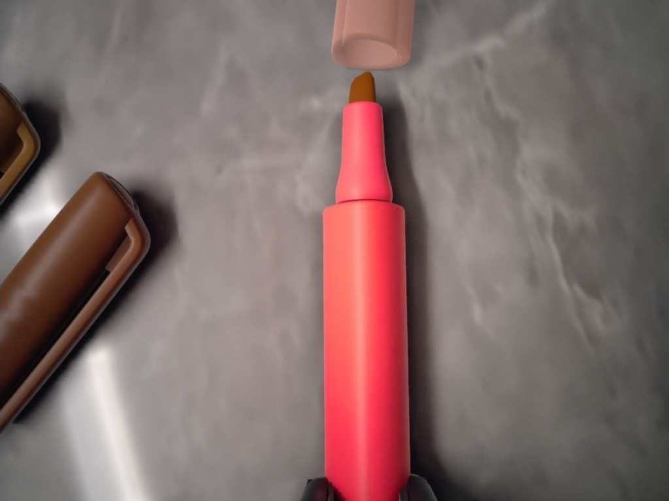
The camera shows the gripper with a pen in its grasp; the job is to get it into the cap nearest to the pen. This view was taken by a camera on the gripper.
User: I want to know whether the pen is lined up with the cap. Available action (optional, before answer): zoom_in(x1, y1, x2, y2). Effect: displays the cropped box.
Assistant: zoom_in(250, 10, 470, 230)
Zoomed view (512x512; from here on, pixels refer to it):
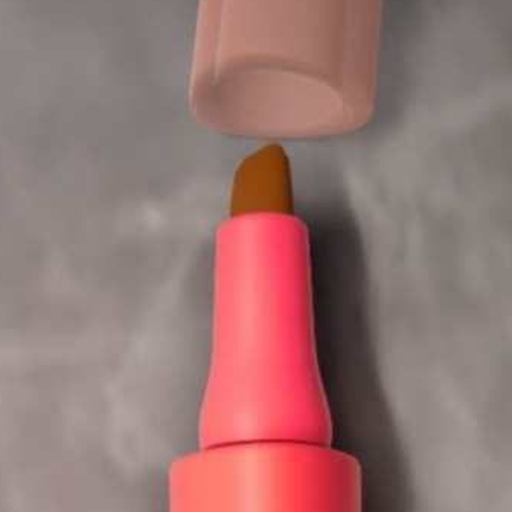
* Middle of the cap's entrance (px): [275, 102]
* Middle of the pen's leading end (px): [266, 142]
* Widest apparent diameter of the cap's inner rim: 127 px
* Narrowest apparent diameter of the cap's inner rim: 57 px
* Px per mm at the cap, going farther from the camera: 5.4
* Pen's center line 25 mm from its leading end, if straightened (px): [237, 441]
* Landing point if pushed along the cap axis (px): [271, 91]

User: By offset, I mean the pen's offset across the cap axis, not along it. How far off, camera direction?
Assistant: 1.9 mm too close to the camera.

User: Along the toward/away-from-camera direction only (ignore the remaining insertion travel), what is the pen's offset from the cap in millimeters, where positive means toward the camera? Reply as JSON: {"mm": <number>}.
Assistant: {"mm": 1.9}

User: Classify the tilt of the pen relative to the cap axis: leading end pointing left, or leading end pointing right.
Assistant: Left
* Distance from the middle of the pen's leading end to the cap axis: 1.9 mm
